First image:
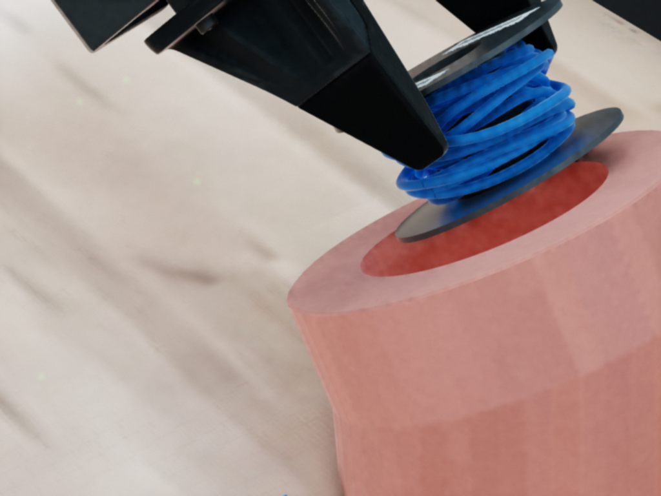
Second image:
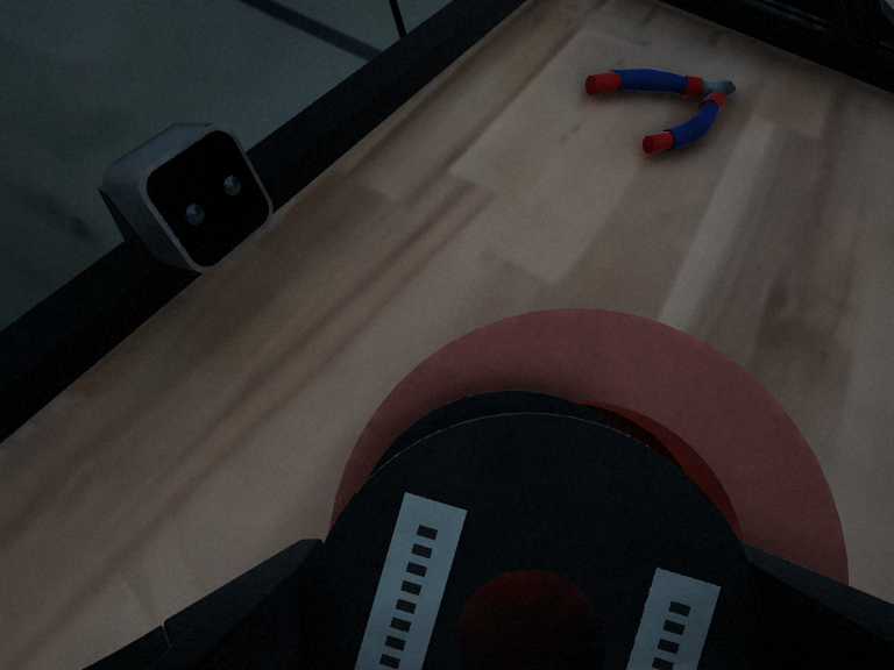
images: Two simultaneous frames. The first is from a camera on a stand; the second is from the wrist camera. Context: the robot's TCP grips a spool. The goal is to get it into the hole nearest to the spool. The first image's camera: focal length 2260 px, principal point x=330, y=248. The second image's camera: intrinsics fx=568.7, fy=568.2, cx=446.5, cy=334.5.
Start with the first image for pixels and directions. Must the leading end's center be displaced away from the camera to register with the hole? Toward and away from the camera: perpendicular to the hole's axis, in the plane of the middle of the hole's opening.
No
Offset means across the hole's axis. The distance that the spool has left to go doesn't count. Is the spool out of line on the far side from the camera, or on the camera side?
On the far side from the camera, 11.7 mm.
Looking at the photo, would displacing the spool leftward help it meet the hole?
Yes
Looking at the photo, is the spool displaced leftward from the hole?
No
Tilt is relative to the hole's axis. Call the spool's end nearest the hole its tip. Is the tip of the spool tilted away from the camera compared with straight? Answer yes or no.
no
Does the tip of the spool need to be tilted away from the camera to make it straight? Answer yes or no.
yes
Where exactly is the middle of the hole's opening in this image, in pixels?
x=483, y=217
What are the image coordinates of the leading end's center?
x=509, y=177
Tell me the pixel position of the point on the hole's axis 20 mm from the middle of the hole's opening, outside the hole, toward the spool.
x=456, y=150
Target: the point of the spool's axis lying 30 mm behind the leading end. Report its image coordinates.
x=456, y=82
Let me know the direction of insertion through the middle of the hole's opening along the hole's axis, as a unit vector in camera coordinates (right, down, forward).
[0.38, 0.90, 0.21]
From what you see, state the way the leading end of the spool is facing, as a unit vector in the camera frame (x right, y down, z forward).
[0.49, 0.86, 0.14]
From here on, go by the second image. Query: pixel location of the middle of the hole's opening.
x=581, y=562
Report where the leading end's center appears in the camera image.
x=513, y=552
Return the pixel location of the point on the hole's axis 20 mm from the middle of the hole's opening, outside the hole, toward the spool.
x=600, y=589
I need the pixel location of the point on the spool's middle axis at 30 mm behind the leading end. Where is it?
x=526, y=622
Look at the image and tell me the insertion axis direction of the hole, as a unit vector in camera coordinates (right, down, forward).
[0.05, 0.13, 0.99]
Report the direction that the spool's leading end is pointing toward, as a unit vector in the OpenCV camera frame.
[0.04, -0.01, 1.00]
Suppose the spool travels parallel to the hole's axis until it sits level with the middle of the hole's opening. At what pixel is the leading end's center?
x=511, y=546
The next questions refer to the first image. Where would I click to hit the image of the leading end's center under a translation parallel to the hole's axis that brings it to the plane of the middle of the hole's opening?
x=516, y=193
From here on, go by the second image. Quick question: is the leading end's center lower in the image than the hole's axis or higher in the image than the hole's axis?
Higher
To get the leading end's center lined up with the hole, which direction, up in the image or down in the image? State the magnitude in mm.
Down, 3.2 mm
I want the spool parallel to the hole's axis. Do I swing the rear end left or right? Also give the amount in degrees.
Left, 1 degree
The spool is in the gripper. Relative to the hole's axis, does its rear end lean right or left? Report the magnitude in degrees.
Right, 1 degree
